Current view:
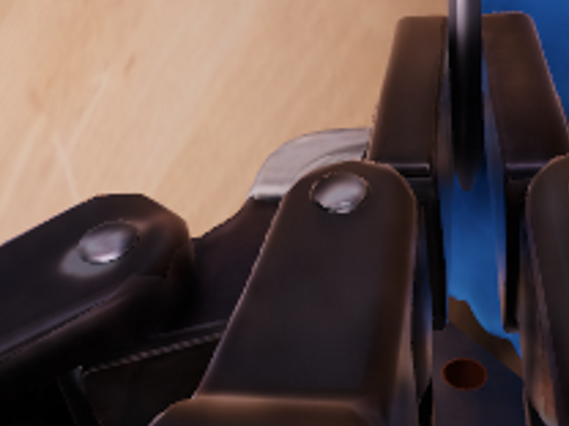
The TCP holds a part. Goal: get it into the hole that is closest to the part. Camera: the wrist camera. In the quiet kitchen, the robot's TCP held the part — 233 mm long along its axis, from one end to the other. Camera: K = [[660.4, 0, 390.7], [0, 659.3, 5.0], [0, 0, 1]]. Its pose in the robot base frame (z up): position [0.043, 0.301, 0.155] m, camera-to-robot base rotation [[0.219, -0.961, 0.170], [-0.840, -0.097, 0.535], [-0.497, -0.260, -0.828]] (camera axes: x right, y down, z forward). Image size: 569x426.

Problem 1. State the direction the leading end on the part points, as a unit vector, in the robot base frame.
[-0.87, -0.01, -0.49]
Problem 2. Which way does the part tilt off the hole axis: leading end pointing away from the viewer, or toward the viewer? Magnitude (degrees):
5° away
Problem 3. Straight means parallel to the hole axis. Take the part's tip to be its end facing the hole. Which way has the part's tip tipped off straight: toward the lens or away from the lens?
Away from the lens, by 5°.
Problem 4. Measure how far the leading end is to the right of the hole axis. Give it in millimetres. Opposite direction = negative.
-0.2
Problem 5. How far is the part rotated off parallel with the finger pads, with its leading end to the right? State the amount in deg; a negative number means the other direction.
0
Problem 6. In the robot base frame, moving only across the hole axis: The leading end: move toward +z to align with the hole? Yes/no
yes
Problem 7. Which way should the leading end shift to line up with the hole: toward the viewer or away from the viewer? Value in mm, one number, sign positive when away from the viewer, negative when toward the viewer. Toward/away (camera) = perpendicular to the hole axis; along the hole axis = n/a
-2.0
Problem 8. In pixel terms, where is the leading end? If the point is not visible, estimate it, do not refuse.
(467, 188)
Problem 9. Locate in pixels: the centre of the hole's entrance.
(464, 373)
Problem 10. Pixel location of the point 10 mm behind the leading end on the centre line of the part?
(464, 124)
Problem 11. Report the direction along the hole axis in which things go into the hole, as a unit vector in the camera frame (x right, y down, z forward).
[0.00, 0.98, 0.18]
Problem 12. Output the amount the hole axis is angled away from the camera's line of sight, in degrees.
51
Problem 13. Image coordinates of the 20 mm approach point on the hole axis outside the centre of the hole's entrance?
(467, 250)
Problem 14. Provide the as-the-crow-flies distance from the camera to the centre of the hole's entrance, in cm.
11.2 cm
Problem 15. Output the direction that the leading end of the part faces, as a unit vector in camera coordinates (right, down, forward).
[0.06, 0.96, 0.26]
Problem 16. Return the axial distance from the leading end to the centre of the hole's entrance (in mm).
28.5
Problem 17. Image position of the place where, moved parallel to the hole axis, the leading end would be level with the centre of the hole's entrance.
(463, 364)
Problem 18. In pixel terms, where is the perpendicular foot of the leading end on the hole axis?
(468, 194)
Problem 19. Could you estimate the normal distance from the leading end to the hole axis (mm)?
2.0
